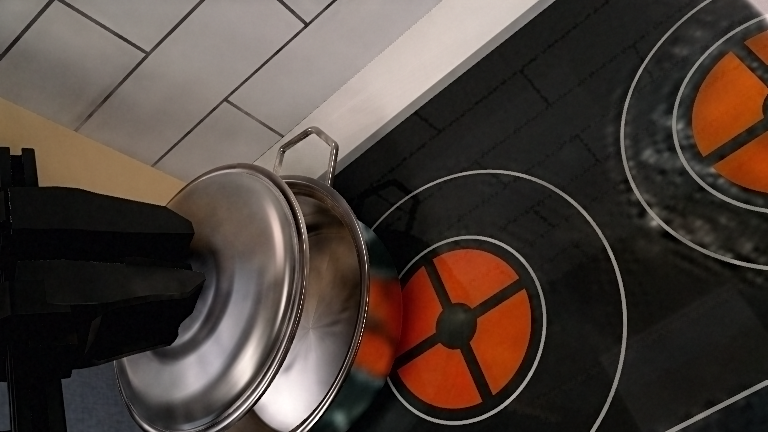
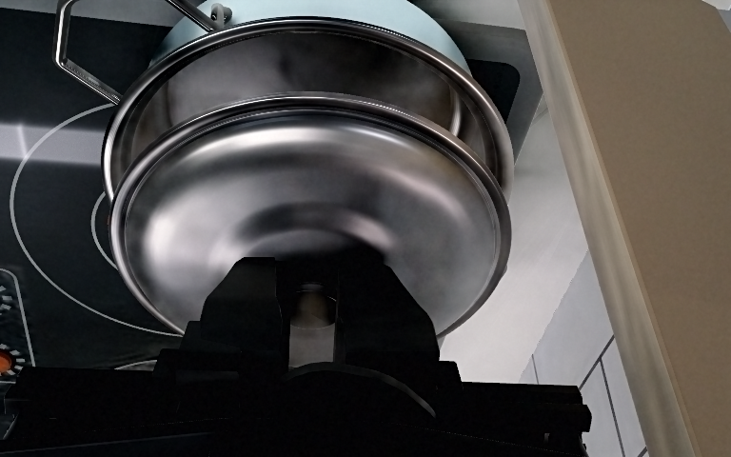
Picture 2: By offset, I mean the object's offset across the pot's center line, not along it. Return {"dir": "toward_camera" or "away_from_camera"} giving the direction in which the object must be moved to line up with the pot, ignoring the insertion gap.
{"dir": "away_from_camera"}
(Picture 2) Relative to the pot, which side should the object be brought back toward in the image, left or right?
Left
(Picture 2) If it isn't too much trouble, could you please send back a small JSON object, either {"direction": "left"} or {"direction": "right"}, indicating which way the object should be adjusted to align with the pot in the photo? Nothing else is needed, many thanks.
{"direction": "left"}
